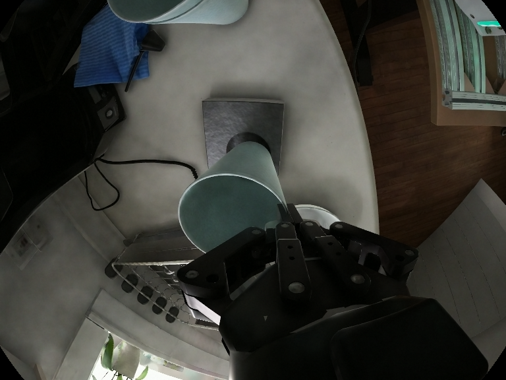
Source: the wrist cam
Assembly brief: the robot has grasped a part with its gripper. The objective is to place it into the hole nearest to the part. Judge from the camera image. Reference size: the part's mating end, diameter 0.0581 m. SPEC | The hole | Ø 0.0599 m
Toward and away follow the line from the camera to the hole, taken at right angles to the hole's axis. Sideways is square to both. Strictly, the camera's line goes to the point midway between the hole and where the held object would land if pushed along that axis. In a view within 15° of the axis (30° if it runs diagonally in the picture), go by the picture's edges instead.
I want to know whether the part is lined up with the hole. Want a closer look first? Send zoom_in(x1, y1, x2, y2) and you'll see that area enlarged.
zoom_in(180, 120, 340, 280)
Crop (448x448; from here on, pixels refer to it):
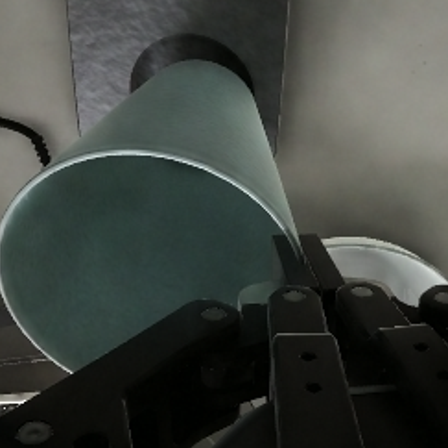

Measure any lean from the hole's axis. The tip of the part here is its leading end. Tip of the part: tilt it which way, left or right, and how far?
3° to the right

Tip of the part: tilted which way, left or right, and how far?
3° to the left

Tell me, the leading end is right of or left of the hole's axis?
Right

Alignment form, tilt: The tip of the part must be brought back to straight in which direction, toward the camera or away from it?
The tip must be brought back 7° toward the camera.

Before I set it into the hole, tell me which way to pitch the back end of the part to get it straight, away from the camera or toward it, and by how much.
Away from the camera by 7°

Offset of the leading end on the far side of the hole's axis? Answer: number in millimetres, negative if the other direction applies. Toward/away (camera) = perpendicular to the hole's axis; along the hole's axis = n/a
6.6

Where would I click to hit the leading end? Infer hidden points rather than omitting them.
(197, 116)

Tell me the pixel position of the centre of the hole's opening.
(190, 94)

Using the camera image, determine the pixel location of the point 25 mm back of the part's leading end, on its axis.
(191, 138)

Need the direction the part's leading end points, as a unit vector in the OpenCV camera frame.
[0.10, -0.50, 0.86]

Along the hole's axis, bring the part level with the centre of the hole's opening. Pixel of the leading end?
(199, 111)

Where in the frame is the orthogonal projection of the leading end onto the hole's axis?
(188, 98)
